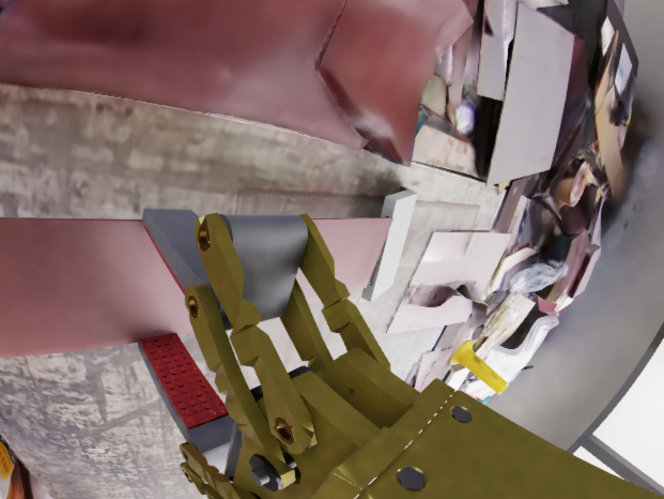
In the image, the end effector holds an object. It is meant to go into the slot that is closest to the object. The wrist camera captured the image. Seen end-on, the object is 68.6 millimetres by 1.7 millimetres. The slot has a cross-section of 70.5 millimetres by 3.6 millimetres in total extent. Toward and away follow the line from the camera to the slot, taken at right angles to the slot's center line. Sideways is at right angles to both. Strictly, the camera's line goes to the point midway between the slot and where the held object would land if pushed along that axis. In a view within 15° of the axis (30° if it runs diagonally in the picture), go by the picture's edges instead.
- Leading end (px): (379, 253)
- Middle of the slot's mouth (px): (378, 252)
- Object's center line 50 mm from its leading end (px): (342, 260)
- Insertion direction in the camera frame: [0.57, -0.15, 0.81]
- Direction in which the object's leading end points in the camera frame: [0.61, 0.03, 0.79]
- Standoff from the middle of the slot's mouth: 8.2 mm
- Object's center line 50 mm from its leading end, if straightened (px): (345, 272)
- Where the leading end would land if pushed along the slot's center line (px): (384, 250)

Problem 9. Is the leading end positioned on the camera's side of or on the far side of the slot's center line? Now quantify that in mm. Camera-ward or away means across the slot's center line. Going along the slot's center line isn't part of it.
Camera's side, 5.8 mm

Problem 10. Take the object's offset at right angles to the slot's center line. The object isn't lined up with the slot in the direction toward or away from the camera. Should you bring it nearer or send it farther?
Farther

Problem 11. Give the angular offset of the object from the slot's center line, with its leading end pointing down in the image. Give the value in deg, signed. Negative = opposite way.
11

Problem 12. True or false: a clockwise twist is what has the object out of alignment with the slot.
True

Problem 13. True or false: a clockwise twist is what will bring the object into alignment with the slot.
False
